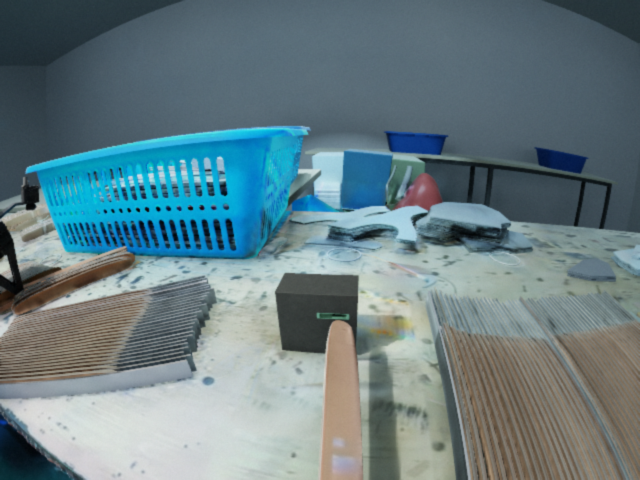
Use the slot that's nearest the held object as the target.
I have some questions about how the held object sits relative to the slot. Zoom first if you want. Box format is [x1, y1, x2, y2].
[290, 270, 390, 370]
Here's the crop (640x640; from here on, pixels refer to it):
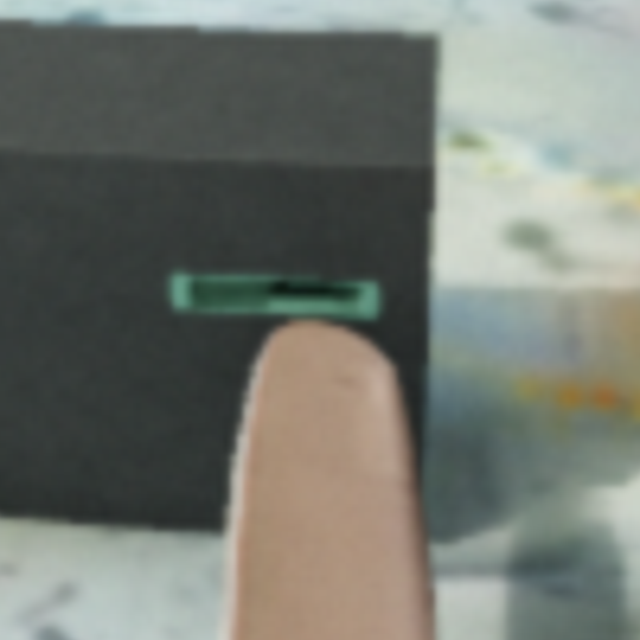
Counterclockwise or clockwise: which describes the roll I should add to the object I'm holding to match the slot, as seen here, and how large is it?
Counterclockwise, 20.7°.
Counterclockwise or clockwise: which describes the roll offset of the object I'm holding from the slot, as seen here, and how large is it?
Clockwise, 20.7°.
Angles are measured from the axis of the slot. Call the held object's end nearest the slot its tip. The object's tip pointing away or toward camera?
toward
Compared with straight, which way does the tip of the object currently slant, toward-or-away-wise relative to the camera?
Toward the camera
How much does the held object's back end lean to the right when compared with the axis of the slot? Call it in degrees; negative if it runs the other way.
+5.4
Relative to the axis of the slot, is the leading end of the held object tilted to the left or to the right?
left
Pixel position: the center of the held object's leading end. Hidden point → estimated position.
[328, 335]
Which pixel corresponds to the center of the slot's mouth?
[274, 296]
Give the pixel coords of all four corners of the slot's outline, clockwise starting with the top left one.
[187, 277], [362, 285], [361, 314], [188, 306]
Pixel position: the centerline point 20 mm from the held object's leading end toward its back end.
[330, 456]
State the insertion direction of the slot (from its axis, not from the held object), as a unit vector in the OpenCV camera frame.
[0.13, -0.35, 0.93]
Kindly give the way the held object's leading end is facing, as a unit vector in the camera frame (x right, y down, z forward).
[0.05, -0.42, 0.91]
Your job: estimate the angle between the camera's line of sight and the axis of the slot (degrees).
35.7°
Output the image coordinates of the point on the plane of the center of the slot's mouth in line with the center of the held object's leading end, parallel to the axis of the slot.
[333, 295]
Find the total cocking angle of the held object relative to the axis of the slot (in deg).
6.5°
